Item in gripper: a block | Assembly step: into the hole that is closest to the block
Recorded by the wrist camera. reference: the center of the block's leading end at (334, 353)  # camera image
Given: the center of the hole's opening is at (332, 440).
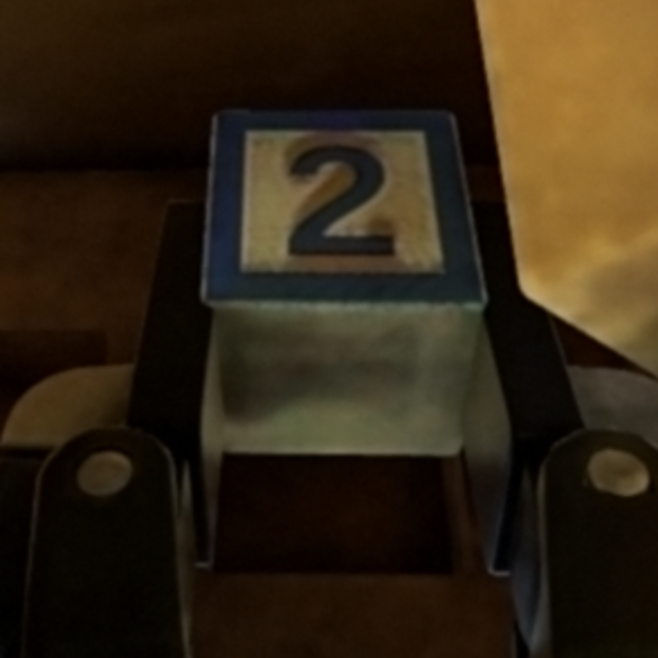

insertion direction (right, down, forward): [0.03, 0.61, 0.79]
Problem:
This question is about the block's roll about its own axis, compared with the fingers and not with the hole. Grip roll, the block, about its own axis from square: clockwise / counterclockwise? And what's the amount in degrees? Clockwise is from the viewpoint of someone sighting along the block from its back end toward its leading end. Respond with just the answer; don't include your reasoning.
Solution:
0°
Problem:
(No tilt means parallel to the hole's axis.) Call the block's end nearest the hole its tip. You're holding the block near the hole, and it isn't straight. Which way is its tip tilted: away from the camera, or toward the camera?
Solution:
toward
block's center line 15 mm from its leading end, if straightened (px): (337, 297)
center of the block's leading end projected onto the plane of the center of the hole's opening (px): (332, 384)
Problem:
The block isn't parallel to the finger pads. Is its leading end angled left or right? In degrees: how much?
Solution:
0°
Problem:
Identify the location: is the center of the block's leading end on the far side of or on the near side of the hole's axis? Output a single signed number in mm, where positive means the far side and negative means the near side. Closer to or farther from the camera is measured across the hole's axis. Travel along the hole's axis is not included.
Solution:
8
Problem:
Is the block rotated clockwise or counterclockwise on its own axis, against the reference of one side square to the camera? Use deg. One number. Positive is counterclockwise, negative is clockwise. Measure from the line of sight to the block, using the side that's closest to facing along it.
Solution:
4
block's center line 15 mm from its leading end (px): (337, 281)
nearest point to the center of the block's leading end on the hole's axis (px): (334, 411)
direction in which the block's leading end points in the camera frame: [0.02, 0.73, 0.69]
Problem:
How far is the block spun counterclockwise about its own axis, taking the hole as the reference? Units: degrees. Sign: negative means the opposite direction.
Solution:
-1
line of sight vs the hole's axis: 22°
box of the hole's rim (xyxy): [201, 323, 474, 575]
